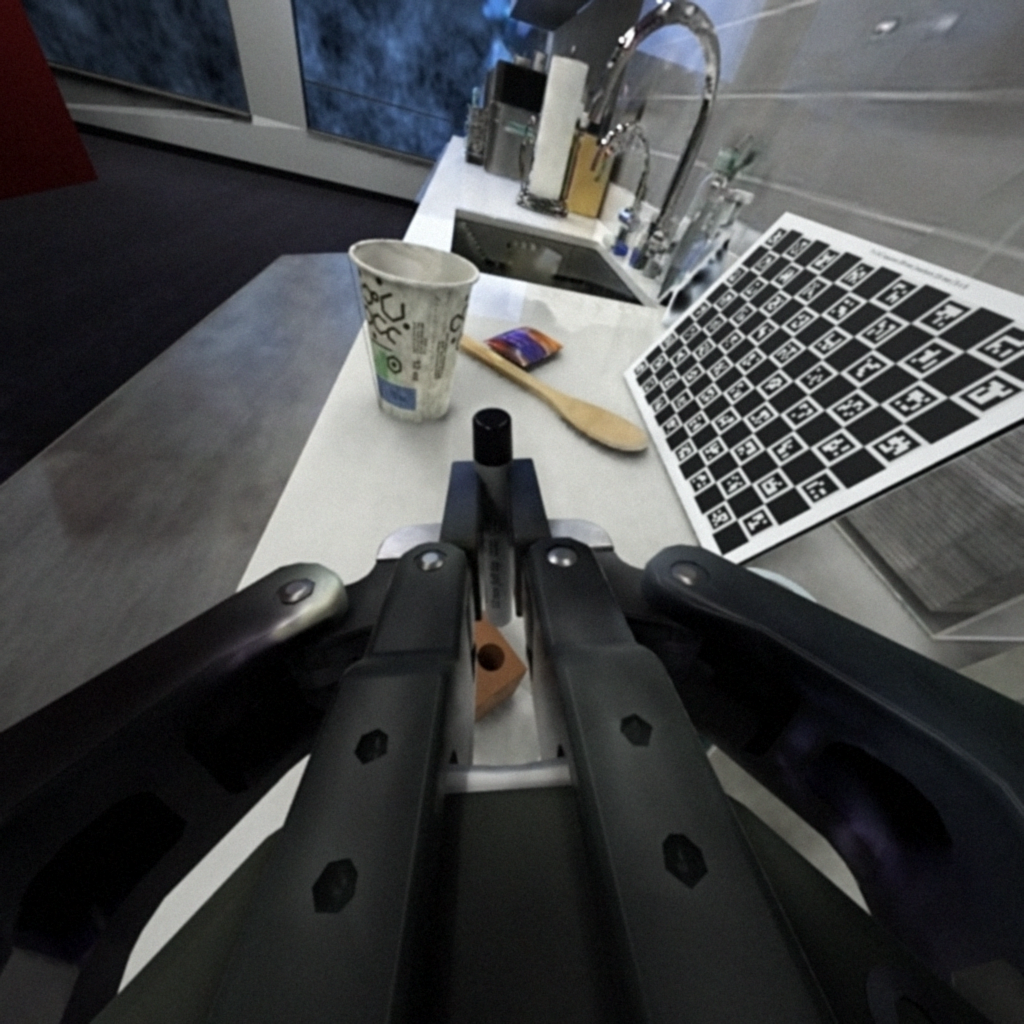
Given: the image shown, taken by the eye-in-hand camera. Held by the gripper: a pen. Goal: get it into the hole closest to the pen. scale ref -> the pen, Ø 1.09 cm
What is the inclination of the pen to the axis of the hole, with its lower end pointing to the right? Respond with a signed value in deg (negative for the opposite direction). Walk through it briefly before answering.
Lower end at [498, 614]
50 mm back along its center line: [496, 530]
If it were straight, that would be at [527, 532]
The difference has a component of 30.2 px to the left
At about 3.35 px/mm, that's 30.2 / 3.35 = 9.0 mm
Its upper end leans asin(9.0 / 50) = 10° that way, so its lower end points to the right
Answer: 10
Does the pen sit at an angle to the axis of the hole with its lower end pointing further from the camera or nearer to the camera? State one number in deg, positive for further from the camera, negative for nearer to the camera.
4
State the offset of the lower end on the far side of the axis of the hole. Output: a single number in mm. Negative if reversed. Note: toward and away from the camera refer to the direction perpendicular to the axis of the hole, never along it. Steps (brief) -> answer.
Lower end at [498, 614], hole at [491, 656]
Gap along the axis ≈ 31.3 mm
Pushed straight in, it lands at [486, 648]
Its miss has a component of 6.5 px further from the camera
Scale that way ≈ 2.16 px/mm
Offset = 6.5 / 2.16 = 3.0 mm
Answer: 3.0
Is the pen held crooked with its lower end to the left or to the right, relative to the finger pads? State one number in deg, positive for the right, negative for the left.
0
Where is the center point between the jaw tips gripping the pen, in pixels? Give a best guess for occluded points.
[494, 493]
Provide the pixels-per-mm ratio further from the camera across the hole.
2.2
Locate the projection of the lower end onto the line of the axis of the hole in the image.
[504, 623]
